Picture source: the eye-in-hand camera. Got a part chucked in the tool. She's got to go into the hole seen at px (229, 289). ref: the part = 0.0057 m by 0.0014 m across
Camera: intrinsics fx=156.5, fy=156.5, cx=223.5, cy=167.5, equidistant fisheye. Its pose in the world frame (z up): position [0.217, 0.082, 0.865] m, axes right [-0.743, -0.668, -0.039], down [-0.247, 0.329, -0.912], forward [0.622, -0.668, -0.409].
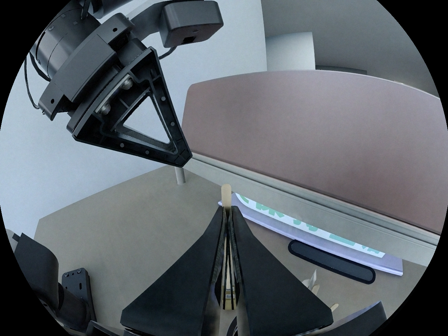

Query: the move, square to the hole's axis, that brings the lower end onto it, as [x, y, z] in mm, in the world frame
[3.2, -5.1, 0.0]
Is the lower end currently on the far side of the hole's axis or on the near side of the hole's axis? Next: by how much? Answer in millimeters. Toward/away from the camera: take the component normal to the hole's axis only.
5.9 mm to the near side
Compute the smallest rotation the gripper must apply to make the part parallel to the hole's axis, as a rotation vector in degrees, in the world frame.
[-1, -1, 0]
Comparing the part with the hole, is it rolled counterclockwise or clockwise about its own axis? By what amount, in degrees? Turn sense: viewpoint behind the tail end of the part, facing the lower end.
Can't tell exactly from this view: probably between 19.0° clockwise and 42.0° counterclockwise. I'd look again from closer, or from another side.
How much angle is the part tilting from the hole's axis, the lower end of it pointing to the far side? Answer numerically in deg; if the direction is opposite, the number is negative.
-1.4
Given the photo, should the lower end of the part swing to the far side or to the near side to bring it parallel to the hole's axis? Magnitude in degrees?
1.4° to the far side
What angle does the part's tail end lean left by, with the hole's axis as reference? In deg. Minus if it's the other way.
-0.5
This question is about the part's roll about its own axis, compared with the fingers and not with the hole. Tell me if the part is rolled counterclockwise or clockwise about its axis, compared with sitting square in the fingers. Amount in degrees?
Can't tell exactly from this view: somewhere between 29.0° clockwise and 32.0° counterclockwise. A closer look or another angle would help.
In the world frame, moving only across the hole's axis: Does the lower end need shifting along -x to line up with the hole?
no
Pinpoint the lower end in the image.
[228, 288]
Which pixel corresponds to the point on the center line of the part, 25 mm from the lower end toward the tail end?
[228, 279]
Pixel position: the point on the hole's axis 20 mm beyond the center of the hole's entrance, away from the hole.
[229, 283]
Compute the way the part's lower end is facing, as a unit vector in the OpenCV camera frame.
[0.03, 0.92, 0.39]
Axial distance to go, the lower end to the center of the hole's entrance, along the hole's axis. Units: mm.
Can't tell exactly from this far: roughly 6 to 28 mm. A closer look would help.
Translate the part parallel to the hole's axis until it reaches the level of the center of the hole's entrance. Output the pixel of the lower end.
[229, 293]
